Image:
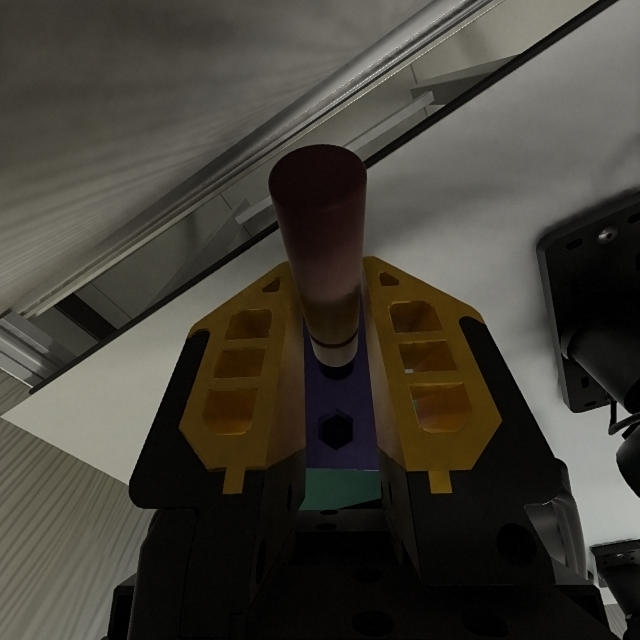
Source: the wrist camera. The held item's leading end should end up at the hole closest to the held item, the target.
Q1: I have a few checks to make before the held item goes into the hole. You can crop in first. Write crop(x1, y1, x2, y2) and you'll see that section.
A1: crop(240, 200, 430, 390)
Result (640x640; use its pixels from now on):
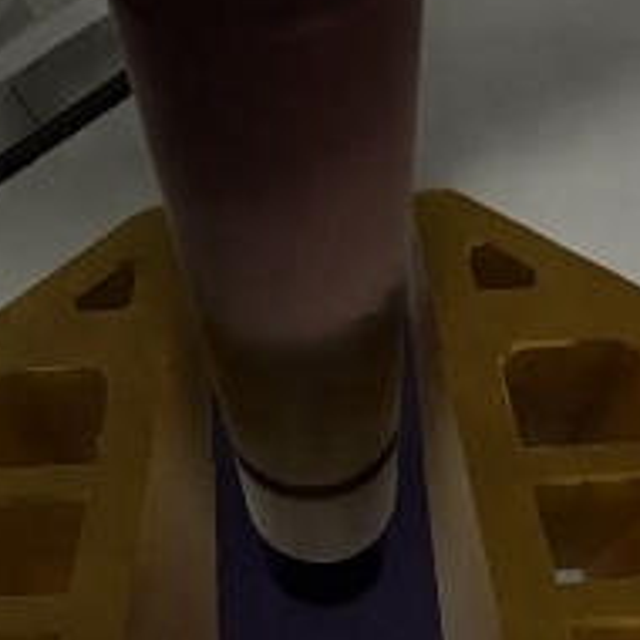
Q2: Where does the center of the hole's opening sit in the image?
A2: (323, 543)
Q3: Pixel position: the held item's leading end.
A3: (321, 494)
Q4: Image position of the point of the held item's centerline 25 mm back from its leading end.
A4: (311, 409)
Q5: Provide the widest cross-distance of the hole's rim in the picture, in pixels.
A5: 125
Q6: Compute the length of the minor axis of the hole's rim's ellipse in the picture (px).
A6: 121
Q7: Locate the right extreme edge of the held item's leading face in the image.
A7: (394, 488)
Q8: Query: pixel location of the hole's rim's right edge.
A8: (386, 538)
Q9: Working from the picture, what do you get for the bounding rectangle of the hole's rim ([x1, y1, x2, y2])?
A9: [261, 484, 386, 605]
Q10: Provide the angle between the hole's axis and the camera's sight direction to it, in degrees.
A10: 16.0
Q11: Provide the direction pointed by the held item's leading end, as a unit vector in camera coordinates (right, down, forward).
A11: [0.09, 0.46, 0.88]
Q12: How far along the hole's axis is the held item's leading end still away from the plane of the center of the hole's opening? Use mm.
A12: 32 mm
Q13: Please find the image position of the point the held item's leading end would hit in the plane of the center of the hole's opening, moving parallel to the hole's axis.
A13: (326, 557)
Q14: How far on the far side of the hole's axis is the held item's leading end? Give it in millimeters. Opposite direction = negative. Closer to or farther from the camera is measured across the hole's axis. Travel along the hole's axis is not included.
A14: -2
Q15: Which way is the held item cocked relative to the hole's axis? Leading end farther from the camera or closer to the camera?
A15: closer
